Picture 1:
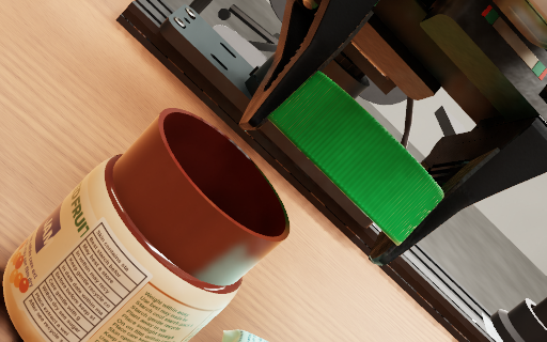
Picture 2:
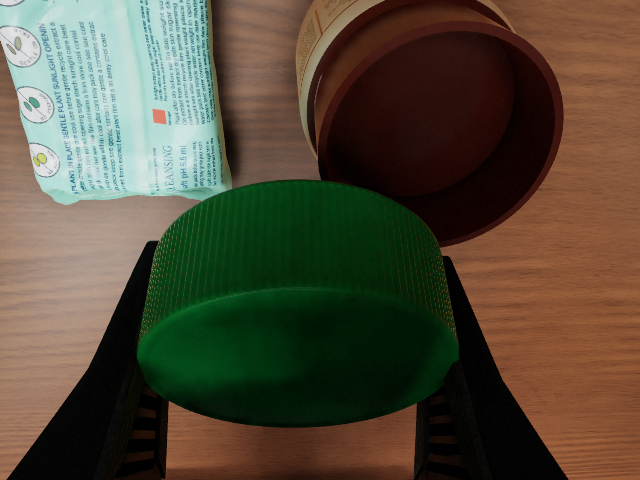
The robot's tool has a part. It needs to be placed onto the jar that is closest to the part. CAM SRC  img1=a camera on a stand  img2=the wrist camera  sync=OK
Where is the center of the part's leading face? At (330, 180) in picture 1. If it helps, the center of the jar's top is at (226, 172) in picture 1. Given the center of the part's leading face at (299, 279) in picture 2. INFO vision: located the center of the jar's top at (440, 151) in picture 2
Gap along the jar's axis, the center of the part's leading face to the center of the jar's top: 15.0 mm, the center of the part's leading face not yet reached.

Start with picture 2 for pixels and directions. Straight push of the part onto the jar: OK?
No. Tilt the part's rear end 5.8 degrees to the right and 14.3 degrees toward the viewer, pivoting on its leading end. Shift the part 40.1 mm to the right and 15.3 mm toward the viewer. Then slide it straight on.
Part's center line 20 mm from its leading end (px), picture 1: (369, 140)
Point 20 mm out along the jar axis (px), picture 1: (268, 132)
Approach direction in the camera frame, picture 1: [-0.69, 0.66, 0.30]
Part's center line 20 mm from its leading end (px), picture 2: (299, 356)
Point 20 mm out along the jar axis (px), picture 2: (464, 193)
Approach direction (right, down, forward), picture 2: [-0.06, -0.58, 0.81]
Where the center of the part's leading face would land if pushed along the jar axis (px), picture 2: (297, 242)
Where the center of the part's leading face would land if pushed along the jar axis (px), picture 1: (301, 206)
